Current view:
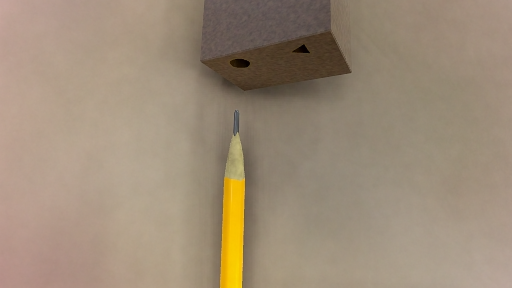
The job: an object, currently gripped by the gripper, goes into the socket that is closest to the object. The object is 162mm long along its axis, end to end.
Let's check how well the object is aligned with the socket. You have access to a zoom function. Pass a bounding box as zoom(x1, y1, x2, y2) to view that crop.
zoom(190, 40, 350, 200)
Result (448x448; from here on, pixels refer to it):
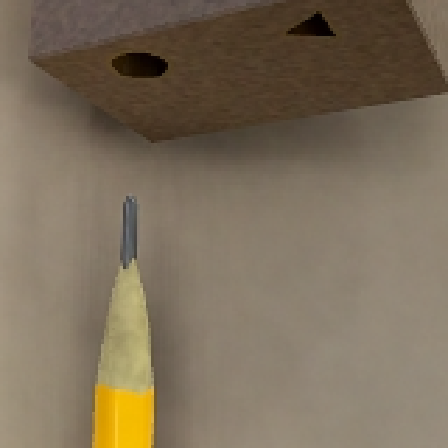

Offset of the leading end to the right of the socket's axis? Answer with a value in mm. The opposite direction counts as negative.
-0.4
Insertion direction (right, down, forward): [0.03, -0.98, 0.19]
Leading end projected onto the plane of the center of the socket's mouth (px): (136, 90)

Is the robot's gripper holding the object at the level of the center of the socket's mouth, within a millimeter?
No
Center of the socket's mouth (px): (139, 65)

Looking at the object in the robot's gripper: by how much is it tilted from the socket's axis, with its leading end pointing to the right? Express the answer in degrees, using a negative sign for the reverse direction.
-1
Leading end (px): (131, 195)
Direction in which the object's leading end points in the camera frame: [0.02, -0.98, 0.18]
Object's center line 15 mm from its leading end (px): (127, 305)

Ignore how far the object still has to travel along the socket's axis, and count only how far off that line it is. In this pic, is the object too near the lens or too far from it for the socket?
Too far

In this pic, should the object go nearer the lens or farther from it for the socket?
Nearer
